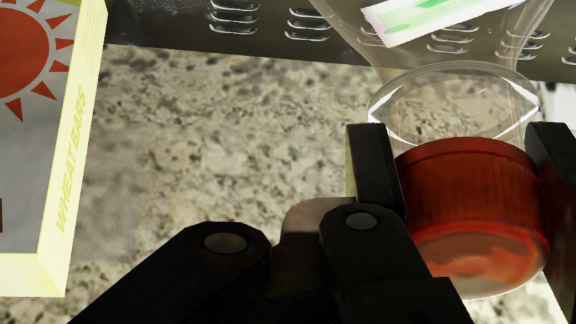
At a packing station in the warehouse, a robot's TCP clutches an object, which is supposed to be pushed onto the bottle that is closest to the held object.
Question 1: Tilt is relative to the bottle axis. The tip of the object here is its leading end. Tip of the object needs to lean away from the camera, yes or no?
No

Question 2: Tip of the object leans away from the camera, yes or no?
Yes

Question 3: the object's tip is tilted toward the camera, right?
no
